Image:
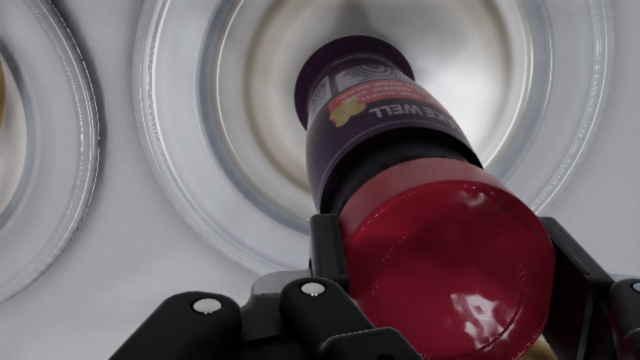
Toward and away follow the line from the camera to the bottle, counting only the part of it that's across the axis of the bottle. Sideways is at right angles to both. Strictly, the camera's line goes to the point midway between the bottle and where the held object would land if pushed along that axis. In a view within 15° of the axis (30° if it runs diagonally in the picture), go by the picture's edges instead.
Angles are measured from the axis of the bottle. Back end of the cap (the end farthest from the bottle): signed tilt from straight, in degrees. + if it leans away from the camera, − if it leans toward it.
-10°
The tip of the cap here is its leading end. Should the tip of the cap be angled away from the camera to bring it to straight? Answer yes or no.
no
